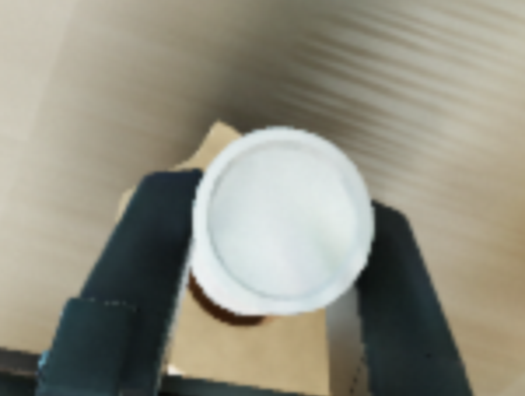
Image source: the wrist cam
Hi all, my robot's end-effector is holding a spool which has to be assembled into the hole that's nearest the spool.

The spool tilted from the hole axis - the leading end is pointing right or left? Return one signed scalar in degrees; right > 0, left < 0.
+5

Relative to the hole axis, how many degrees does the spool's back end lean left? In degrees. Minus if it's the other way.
+5

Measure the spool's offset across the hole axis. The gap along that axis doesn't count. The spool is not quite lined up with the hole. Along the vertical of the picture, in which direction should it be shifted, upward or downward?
Downward

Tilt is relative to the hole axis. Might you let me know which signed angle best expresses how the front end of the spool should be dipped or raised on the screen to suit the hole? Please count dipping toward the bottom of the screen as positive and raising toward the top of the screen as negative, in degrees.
+4°

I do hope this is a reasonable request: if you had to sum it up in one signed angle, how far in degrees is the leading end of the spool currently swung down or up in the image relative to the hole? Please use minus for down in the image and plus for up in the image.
+4°

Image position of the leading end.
(254, 244)

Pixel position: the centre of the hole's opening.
(246, 256)

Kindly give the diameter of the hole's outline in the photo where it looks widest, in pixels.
138

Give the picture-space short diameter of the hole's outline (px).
129

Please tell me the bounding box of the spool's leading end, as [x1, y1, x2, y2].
[188, 178, 318, 315]

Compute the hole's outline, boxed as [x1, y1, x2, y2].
[180, 190, 310, 327]

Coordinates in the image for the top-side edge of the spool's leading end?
(254, 178)

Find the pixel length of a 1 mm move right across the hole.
4.3

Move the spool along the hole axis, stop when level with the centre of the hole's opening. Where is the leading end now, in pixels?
(250, 248)

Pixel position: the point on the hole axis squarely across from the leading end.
(250, 252)

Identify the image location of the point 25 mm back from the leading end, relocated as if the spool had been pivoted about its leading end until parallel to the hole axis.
(276, 225)
